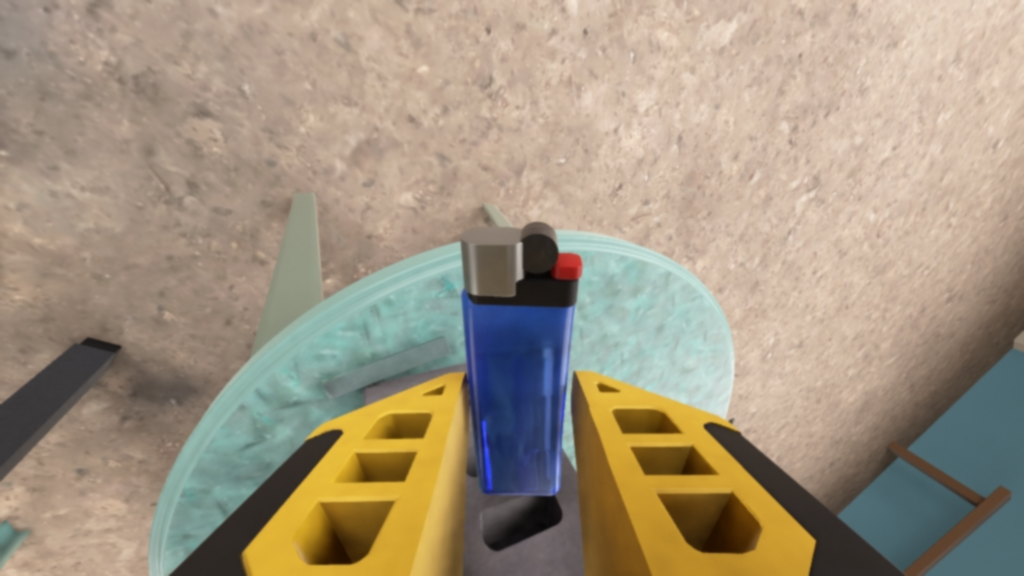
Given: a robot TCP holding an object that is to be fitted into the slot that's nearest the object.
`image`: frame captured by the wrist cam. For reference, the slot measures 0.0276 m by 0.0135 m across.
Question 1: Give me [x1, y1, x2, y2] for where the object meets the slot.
[300, 116, 760, 576]
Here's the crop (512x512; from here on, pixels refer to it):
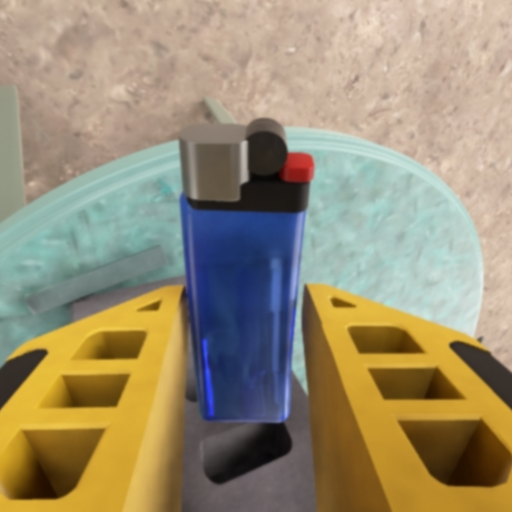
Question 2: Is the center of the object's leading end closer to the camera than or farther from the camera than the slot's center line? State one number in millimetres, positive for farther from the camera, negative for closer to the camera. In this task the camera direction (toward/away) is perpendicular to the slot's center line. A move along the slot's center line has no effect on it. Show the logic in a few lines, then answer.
Leading end at (244, 404), slot at (246, 447)
Gap along the axis ≈ 18.8 mm
Pushed straight in, it lands at (243, 445)
Its miss has a component of 1.7 px farther from the camera
Scale that way ≈ 3.45 px/mm
Offset = 1.7 / 3.45 = 0.5 mm
=> 0.5
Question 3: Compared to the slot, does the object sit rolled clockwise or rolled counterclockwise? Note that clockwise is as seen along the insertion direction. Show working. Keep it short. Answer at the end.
Across its leading end, its midline runs from (199, 401) to (288, 407)
Matched to the slot, that would run from (201, 420) to (284, 390)
So it's rolled about 25° clockwise
=> Clockwise
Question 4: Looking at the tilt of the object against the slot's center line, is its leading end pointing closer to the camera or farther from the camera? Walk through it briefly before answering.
If it were straight, the object would be seen about 35° from end-on
It's seen about 33° from end-on
Its tail end leans 35 - 33 = 2° closer to the camera, so its leading end points farther from the camera
=> Farther
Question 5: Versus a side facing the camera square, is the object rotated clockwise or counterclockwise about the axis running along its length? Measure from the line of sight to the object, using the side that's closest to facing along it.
Clockwise
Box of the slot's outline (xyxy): [198, 414, 291, 483]
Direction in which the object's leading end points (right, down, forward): [0.00, 0.88, 0.47]
